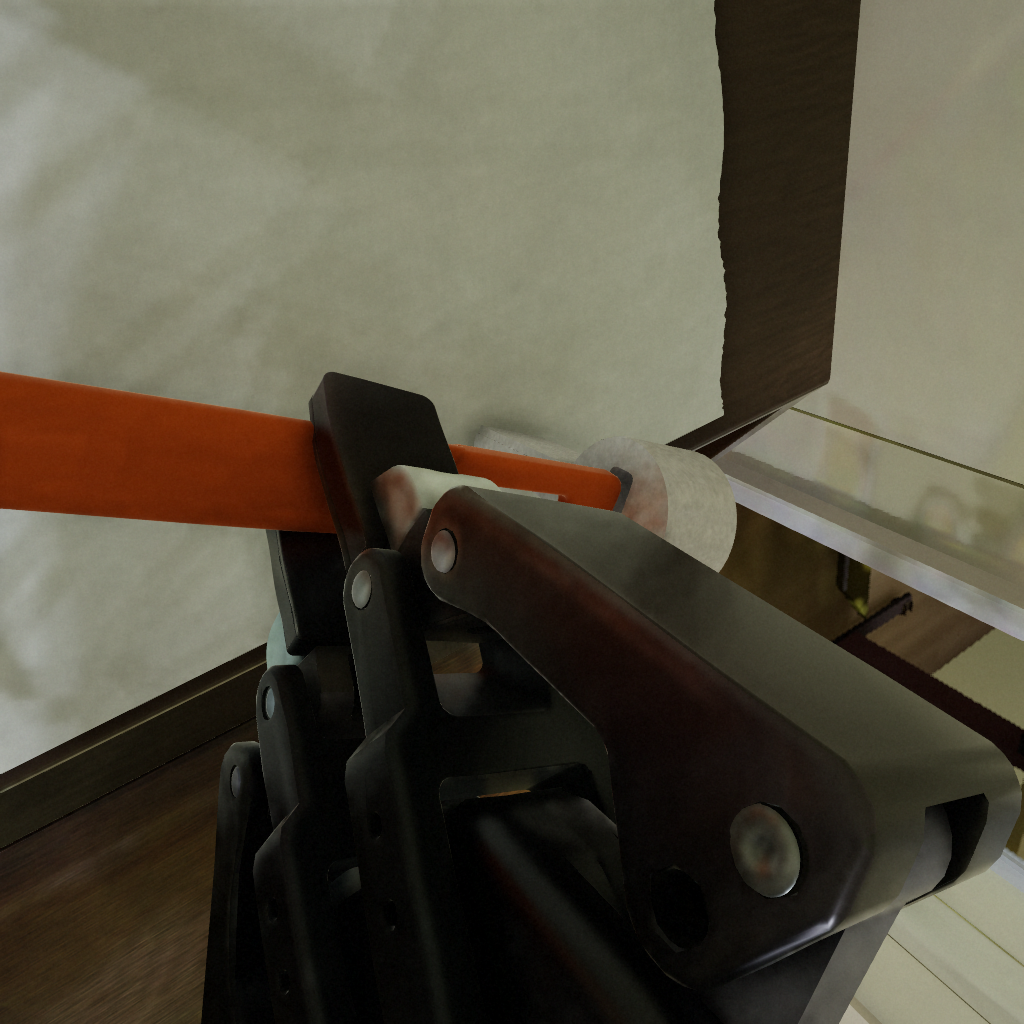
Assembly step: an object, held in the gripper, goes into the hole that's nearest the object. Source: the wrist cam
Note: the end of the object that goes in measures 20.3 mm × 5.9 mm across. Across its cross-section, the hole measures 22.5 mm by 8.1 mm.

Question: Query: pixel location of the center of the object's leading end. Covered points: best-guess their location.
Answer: [604, 512]

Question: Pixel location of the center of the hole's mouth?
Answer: [607, 514]

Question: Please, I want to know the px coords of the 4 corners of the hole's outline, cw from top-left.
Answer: [612, 464], [634, 475], [603, 564], [582, 550]

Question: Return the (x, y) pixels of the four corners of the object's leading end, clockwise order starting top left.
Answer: [611, 472], [627, 483], [597, 552], [581, 540]

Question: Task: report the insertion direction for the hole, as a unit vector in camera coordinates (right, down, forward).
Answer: [0.78, 0.09, 0.62]

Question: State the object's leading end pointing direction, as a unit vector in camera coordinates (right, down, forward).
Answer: [0.75, 0.07, 0.65]

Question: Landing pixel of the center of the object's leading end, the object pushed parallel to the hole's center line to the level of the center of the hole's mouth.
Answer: [607, 513]

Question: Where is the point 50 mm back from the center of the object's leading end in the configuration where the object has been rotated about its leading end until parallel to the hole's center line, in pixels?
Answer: [423, 489]

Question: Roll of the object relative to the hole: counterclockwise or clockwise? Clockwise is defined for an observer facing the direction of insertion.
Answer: Clockwise

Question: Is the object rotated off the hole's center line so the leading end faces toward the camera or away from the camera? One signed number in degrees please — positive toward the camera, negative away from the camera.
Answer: -3

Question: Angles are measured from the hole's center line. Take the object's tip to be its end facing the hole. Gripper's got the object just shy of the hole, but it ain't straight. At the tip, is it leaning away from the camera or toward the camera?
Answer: Away

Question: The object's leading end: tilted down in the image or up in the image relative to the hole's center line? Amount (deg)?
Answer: Up, 1°
